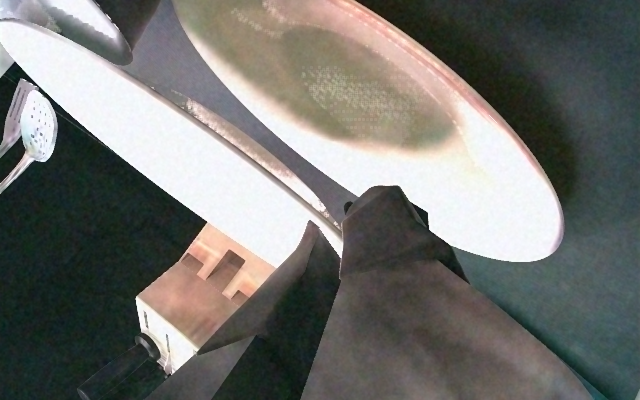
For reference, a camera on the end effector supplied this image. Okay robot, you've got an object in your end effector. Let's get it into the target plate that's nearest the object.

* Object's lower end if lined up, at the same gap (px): (296, 206)
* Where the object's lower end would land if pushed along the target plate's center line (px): (292, 87)
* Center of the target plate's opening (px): (350, 132)
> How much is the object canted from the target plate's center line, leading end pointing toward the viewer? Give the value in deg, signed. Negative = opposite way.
-2.8
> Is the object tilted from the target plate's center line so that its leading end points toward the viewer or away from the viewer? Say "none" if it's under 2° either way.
Away
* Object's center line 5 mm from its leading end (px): (222, 180)
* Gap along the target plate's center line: 21 mm
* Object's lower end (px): (236, 161)
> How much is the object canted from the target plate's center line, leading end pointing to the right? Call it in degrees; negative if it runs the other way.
-0.9
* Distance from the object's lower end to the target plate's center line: 16 mm
